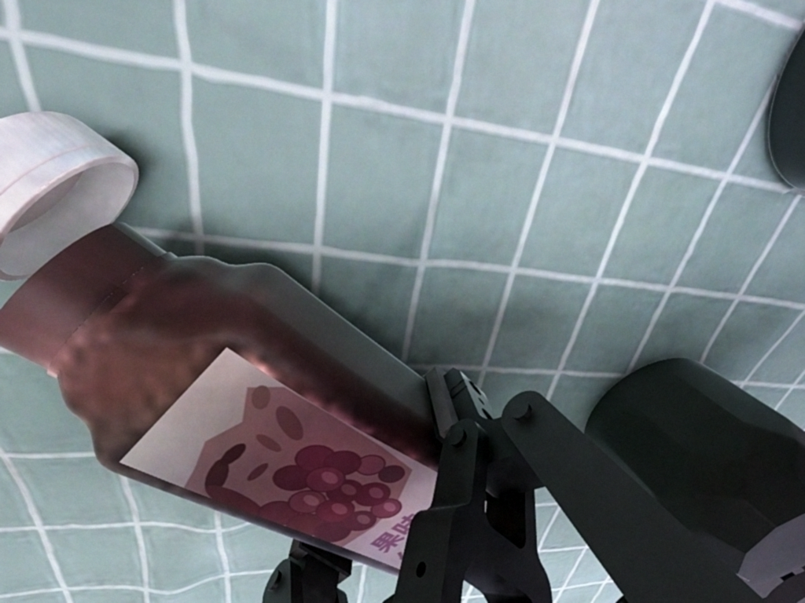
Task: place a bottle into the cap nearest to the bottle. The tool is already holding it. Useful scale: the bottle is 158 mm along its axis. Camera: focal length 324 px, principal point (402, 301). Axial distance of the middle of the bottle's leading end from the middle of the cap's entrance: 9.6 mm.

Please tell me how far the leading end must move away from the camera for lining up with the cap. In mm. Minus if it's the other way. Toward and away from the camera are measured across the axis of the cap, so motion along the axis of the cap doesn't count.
4.6
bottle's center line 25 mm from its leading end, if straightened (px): (171, 337)
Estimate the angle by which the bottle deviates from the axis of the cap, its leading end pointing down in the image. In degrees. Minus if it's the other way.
-0.3
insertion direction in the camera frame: [-0.70, -0.60, -0.39]
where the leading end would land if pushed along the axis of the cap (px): (21, 252)
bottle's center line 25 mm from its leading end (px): (171, 337)
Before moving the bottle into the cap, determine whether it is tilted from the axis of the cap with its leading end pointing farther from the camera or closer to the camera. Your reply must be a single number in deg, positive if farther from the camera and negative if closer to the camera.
-1.3
